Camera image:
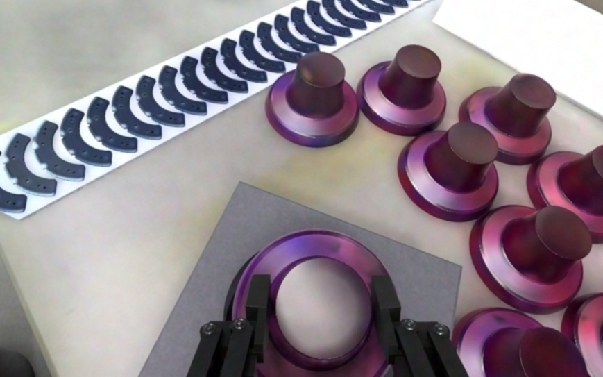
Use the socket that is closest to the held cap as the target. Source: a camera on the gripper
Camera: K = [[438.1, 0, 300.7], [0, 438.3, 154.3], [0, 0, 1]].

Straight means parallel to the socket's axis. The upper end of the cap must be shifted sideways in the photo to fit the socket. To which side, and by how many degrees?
Right, 6°

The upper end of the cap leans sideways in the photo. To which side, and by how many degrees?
Left, 6°

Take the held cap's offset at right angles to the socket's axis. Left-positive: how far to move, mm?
4 mm

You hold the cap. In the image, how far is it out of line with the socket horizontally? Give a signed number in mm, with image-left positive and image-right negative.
-4 mm

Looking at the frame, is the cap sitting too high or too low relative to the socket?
Too low

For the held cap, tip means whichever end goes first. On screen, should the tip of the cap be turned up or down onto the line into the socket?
down
